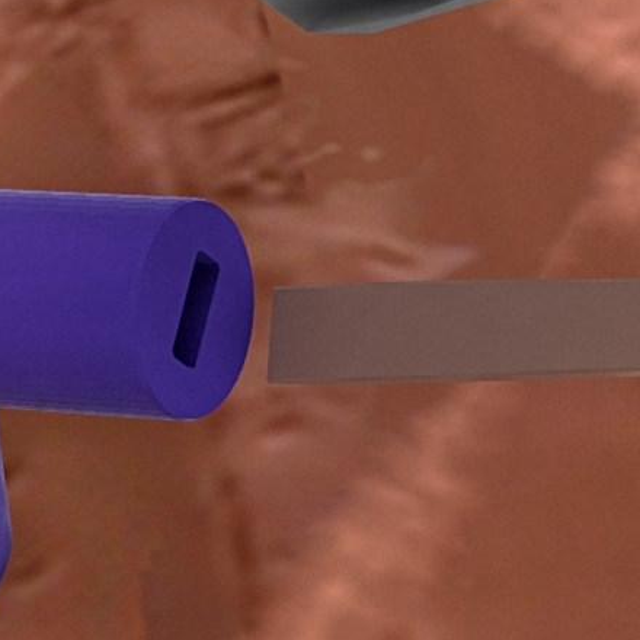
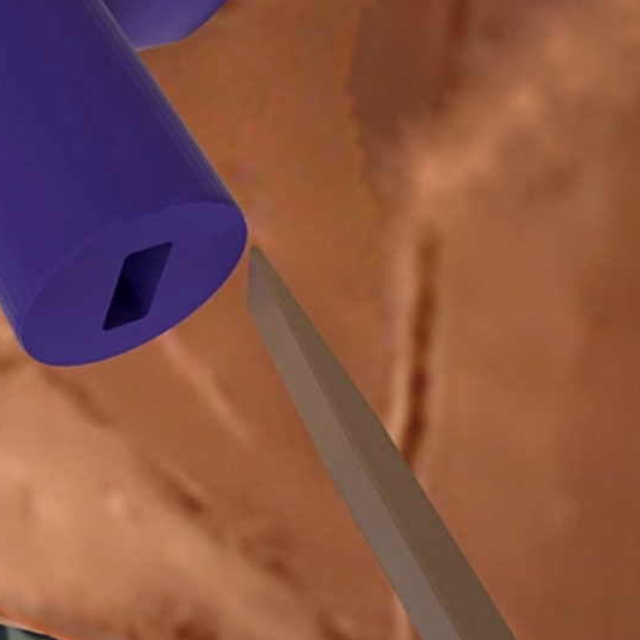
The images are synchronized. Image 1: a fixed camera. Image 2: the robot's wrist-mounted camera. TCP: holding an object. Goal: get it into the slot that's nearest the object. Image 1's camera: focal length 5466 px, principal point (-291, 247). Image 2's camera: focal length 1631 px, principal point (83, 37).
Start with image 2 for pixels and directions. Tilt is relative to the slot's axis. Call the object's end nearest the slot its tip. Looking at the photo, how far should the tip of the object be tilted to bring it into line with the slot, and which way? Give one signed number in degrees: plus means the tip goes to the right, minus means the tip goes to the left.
-2°
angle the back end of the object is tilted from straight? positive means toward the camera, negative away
+4°
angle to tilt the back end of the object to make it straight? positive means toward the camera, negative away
-4°
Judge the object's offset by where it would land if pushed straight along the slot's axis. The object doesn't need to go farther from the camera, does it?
No, it doesn't.
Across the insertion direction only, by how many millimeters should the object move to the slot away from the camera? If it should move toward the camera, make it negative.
-3.0 mm
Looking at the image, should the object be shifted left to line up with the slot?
Yes
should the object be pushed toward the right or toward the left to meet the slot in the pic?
toward the left
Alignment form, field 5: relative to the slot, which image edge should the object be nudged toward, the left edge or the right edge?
Left edge
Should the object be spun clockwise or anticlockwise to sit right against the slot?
clockwise
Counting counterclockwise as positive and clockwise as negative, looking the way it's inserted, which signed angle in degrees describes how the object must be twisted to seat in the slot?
-13°
